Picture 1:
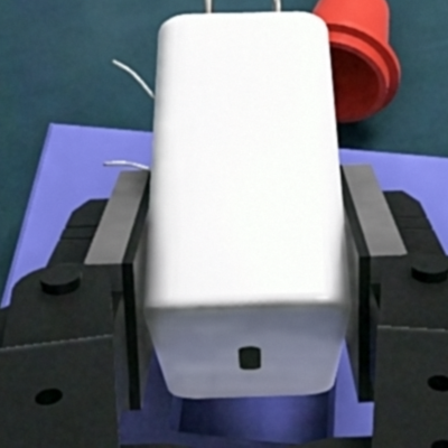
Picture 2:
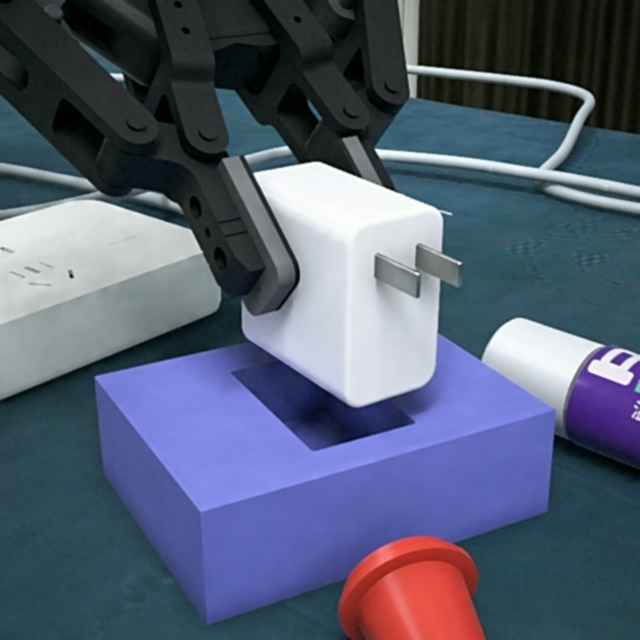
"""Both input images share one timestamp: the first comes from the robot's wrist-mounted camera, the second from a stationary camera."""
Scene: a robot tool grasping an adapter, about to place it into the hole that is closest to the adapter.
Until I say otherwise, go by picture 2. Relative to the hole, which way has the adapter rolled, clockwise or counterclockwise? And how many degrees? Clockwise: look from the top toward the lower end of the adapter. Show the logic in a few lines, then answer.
Across its lower end, its midline runs from (295, 375) to (373, 352)
Matched to the hole, that would run from (292, 372) to (376, 354)
So it's rolled about 7° counterclockwise
Answer: counterclockwise, 7 degrees
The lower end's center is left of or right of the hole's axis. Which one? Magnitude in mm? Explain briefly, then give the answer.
Lower end at (335, 363), hole at (318, 396)
Gap along the axis ≈ 11.0 mm
Pushed straight in, it lands at (335, 398)
Its miss has a component of 16.4 px right
Scale that way ≈ 3.6 px/mm
Offset = 16.4 / 3.6 = 4.6 mm
Answer: right, 4.6 mm
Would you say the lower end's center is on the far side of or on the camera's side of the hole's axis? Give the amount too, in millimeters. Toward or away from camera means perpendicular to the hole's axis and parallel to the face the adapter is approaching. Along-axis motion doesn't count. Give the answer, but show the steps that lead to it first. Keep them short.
Picture 2: lower end at (335, 363), hole at (318, 396)
Picture 1: lower end at (249, 263), hole at (263, 301)
Let g be the gap along the axis, d the offset away from picture 2's camera, and s the offset to the right in picture 2
s ≈ 4.6 mm
In picture 2 it looks 8.9 mm out along the axis: 0.89 g + 0.46 d = 8.9
In picture 1 it looks 7.1 mm out along the axis: 0.32 g - 0.81 d + 0.49 s = 7.1
Solving: g = 10.9 mm, d = -1.7 mm
Answer: camera's side, 1.7 mm
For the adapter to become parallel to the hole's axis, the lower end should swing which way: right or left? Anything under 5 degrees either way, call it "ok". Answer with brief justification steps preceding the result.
Lower end at (335, 363)
30 mm back along its center line: (336, 260)
If it were straight, that would be at (334, 260)
The difference has a component of 1.8 px right
At about 3.81 px/mm, that's 1.8 / 3.81 = 0.5 mm
Its top leans asin(0.5 / 30) = 1° that way, so its lower end points left
Answer: ok
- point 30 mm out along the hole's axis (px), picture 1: (265, 244)
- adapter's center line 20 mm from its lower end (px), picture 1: (247, 221)
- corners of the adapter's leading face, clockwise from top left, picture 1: (186, 151), (307, 148), (323, 396), (179, 400)
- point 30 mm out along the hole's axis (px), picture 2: (318, 296)
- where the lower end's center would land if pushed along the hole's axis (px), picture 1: (249, 283)
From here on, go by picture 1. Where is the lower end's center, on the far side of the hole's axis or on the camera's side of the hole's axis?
far side
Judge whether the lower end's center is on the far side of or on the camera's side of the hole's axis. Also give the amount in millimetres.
far side, 3.8 mm
